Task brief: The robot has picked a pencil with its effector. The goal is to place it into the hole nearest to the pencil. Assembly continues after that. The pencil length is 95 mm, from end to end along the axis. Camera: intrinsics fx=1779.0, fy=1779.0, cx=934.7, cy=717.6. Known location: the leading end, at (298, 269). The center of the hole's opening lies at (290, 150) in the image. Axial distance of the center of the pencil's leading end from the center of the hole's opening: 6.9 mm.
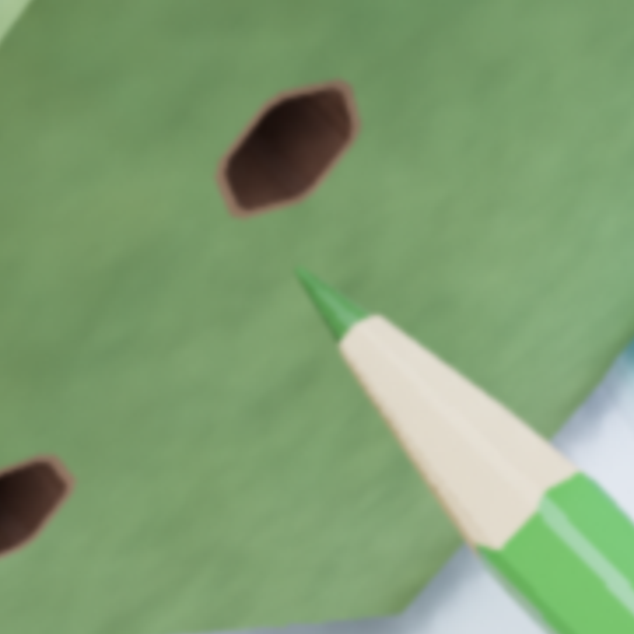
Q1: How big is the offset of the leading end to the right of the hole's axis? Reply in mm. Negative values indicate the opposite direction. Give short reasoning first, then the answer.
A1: Leading end at (298, 269), hole at (290, 150)
Gap along the axis ≈ 6.9 mm
Pushed straight in, it lands at (215, 184)
Its miss has a component of 77.3 px left
Scale that way ≈ 17.6 px/mm
Offset = 77.3 / 17.6 = 4.4 mm
Answer: -4.4
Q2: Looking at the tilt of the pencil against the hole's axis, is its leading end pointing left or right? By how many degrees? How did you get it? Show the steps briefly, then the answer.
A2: Leading end at (298, 269)
20 mm back along its center line: (539, 524)
If it were straight, that would be at (542, 521)
The difference has a component of 3.7 px left
At about 18.22 px/mm, that's 3.7 / 18.22 = 0.2 mm
Its back end leans asin(0.2 / 20) = 1° that way, so its leading end points right
Answer: 1 deg right
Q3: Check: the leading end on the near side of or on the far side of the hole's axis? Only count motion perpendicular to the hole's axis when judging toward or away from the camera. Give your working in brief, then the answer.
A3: Leading end at (298, 269), hole at (290, 150)
Gap along the axis ≈ 6.9 mm
Pushed straight in, it lands at (215, 184)
Its miss has a component of 25.4 px to the near side
Scale that way ≈ 9.8 px/mm
Offset = 25.4 / 9.8 = 2.6 mm
Answer: Near side
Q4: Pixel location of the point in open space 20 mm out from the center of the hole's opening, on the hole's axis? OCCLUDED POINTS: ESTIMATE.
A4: (526, 392)
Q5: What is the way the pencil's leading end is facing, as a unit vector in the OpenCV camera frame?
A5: [-0.69, -0.72, 0.07]
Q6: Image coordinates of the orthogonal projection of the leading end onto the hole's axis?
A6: (370, 232)
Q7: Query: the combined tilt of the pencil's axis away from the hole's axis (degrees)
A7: 1
